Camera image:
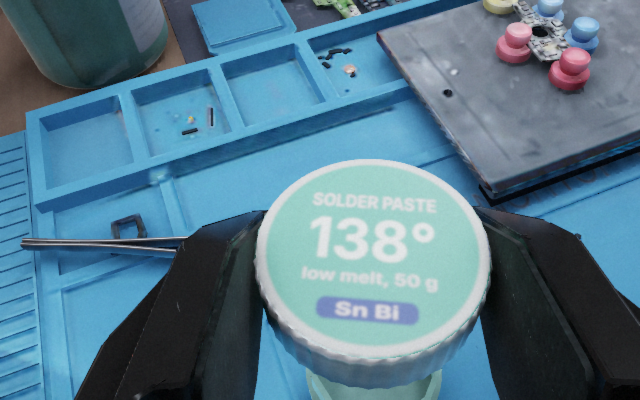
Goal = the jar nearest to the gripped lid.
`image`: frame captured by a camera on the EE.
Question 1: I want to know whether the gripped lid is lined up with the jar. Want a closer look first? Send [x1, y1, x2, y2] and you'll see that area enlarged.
[190, 60, 530, 400]
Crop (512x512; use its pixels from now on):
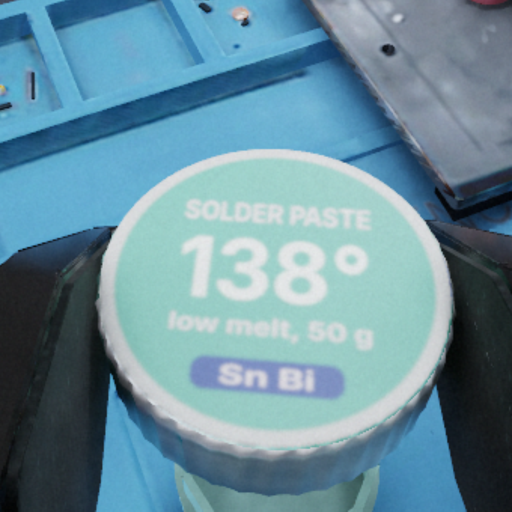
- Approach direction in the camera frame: [0.05, 0.58, 0.81]

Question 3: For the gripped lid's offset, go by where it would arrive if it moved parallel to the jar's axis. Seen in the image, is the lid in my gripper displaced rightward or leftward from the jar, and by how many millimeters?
Leftward, 2.3 mm

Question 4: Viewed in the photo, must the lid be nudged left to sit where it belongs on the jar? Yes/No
No

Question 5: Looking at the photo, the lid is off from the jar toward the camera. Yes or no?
Yes

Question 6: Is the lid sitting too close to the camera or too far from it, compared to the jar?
Too close
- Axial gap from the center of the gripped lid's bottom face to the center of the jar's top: 42.1 mm

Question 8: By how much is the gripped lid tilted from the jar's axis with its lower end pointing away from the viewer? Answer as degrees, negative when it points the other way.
-2

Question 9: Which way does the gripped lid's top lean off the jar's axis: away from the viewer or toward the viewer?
Away
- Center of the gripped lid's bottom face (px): [269, 334]
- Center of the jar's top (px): [277, 444]

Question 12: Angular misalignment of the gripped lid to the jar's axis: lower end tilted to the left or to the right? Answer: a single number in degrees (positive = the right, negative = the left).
0

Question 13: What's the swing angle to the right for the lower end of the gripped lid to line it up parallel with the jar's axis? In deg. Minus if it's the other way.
0
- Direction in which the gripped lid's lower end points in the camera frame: [0.04, 0.61, 0.79]
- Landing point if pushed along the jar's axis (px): [262, 453]
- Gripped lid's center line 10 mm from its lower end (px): [272, 289]
